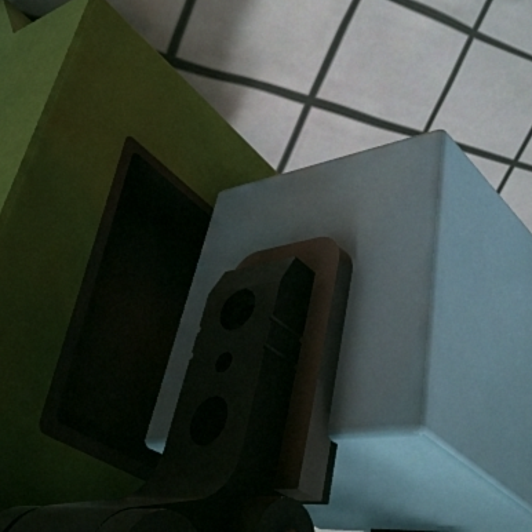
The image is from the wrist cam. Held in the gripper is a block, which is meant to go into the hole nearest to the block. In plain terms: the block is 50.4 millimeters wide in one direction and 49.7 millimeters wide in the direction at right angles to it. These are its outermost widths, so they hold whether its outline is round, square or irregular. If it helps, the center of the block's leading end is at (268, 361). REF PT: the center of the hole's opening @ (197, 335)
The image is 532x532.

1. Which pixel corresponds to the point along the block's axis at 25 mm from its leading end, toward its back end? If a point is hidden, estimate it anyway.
(375, 349)
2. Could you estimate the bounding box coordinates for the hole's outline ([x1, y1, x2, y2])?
[53, 150, 286, 520]
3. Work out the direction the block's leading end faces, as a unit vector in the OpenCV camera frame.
[-0.80, 0.22, 0.55]
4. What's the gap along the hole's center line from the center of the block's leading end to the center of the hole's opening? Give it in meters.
0.005 m
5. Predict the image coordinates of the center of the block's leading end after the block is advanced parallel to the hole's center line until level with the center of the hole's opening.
(249, 365)
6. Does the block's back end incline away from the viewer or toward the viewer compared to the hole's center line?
Toward
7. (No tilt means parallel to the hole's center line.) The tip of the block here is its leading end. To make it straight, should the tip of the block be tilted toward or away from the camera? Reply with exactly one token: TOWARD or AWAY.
TOWARD
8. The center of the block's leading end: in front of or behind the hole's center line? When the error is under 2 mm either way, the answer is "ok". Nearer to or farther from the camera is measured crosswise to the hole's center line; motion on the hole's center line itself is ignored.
Behind
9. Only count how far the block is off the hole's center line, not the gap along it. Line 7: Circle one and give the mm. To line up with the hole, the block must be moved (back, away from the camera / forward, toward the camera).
Forward, toward the camera, 14 mm
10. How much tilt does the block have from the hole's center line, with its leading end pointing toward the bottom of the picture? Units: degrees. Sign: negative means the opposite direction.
-5
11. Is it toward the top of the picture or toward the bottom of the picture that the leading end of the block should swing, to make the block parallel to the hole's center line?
Down
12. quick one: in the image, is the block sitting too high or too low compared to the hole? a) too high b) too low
b
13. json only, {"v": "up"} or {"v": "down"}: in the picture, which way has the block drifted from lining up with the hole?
{"v": "down"}
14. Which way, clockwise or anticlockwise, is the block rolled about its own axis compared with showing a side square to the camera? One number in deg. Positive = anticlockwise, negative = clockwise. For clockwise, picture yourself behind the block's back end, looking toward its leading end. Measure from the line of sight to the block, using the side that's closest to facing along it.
-27
